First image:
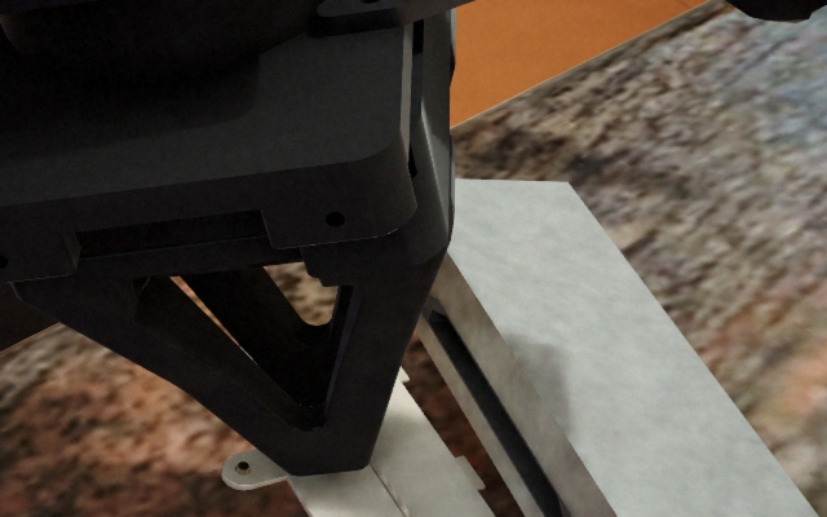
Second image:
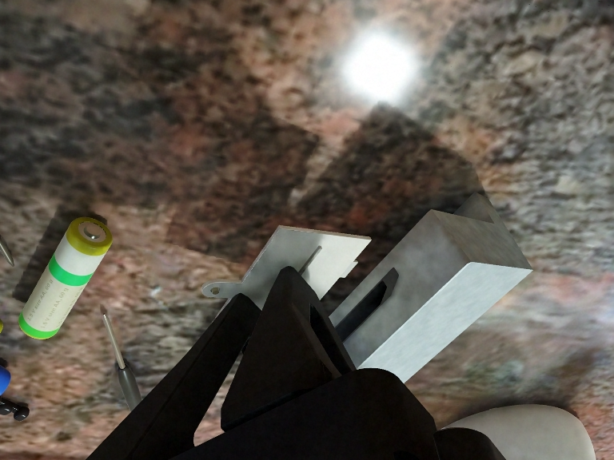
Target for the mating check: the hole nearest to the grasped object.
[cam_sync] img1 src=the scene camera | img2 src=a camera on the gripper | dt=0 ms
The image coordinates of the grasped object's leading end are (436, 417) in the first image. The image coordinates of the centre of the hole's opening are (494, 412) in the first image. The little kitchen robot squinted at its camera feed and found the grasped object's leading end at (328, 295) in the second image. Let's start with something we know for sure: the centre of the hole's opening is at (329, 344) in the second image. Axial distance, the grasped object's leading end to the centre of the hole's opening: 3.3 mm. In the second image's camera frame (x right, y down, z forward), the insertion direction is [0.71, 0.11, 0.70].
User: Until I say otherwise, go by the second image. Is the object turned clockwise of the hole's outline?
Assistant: Yes.
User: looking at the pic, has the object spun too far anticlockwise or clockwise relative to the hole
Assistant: clockwise
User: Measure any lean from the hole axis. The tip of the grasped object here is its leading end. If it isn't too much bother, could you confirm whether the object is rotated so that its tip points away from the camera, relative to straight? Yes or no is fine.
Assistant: No
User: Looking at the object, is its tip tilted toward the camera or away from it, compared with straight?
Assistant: toward
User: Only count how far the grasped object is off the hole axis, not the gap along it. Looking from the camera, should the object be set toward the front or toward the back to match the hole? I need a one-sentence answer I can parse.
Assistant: It should be set toward the back.
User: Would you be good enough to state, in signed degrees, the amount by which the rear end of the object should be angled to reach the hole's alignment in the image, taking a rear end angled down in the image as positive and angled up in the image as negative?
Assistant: +2°
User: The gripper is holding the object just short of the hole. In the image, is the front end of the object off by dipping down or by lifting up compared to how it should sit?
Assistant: down
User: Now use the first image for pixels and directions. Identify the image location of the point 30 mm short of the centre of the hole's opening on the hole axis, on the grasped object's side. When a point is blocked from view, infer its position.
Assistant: (343, 417)
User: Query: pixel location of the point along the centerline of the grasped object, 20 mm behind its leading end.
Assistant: (342, 443)
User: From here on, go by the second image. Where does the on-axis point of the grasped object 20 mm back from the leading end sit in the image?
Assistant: (275, 292)
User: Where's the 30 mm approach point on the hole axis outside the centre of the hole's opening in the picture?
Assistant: (259, 347)
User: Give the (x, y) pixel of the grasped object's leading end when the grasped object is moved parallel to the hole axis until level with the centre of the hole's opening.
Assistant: (335, 295)
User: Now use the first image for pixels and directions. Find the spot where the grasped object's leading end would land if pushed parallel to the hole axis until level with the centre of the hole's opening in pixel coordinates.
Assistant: (451, 417)
